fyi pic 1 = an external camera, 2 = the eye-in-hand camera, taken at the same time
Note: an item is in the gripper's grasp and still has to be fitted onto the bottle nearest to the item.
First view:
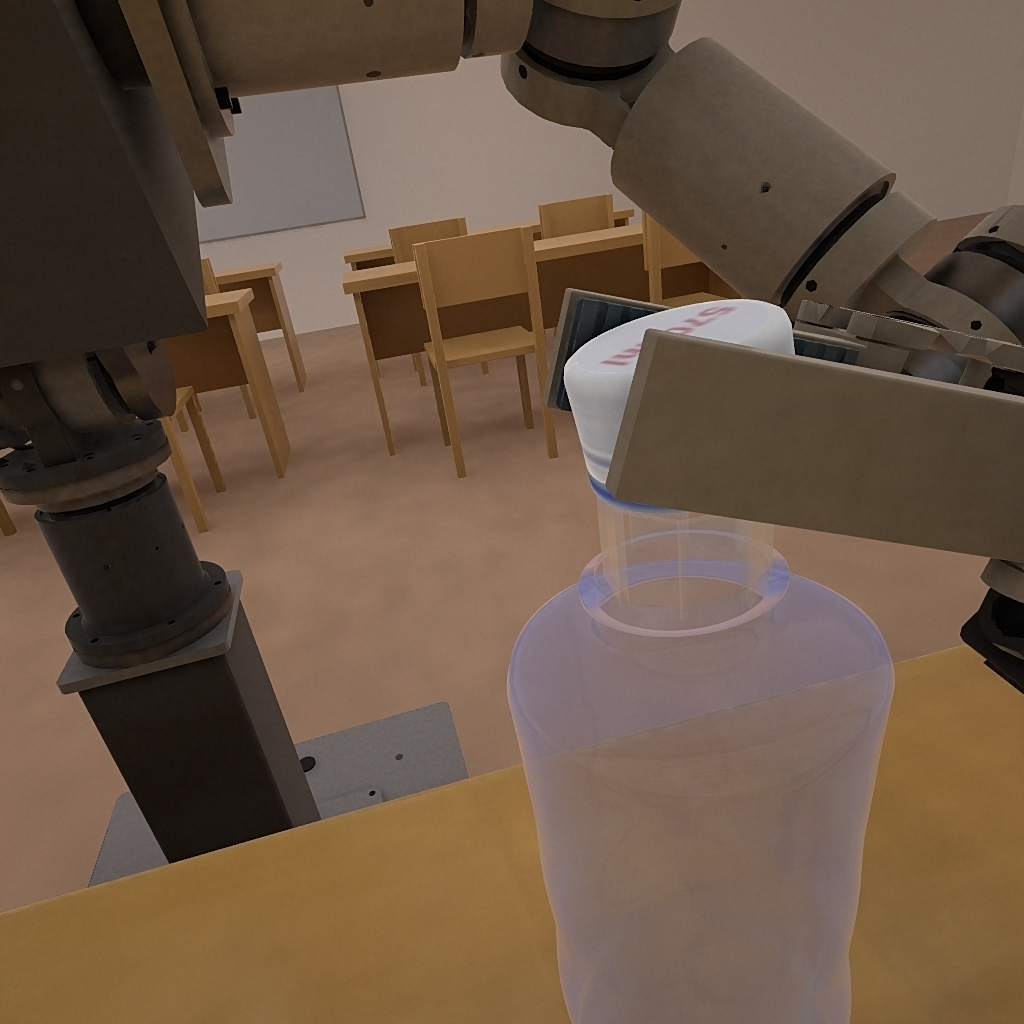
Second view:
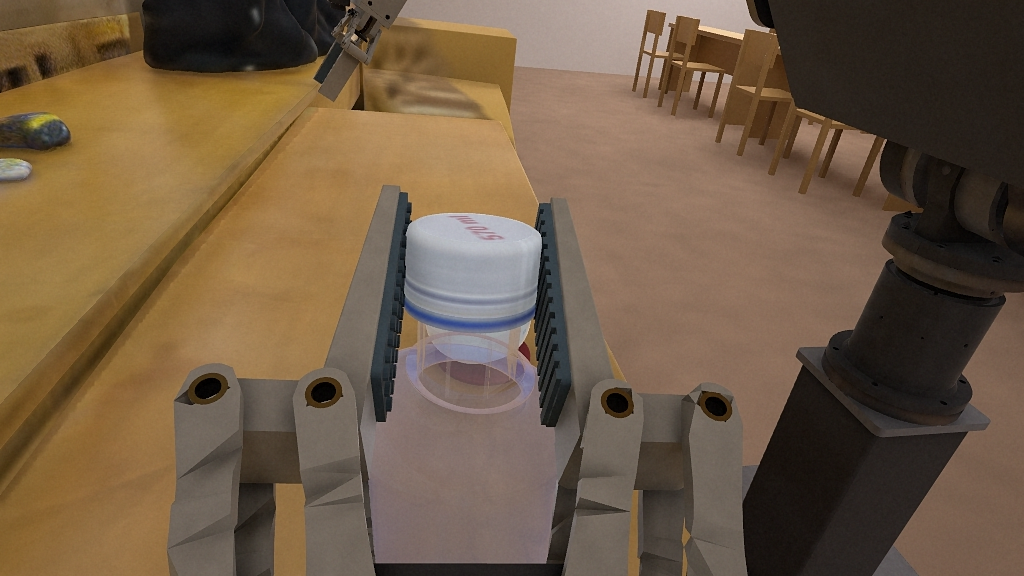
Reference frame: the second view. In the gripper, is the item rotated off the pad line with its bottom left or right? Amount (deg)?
0°
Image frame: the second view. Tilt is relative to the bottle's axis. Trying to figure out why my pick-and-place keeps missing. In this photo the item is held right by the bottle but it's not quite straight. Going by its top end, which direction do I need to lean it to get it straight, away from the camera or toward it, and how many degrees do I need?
Toward the camera, 9°
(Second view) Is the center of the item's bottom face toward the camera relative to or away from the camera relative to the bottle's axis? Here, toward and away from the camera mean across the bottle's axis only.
toward
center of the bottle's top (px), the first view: (682,484)
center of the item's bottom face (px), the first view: (694,459)
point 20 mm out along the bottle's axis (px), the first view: (679,363)
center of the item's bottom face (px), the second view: (470,306)
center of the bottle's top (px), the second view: (469,314)
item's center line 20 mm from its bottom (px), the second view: (475,230)
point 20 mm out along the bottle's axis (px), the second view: (473,245)
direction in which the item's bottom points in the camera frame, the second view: [-0.09, 0.94, 0.34]
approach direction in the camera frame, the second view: [-0.09, 0.87, 0.49]
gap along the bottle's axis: 4 mm
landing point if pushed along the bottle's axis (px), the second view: (469,318)
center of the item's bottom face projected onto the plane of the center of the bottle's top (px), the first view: (694,481)
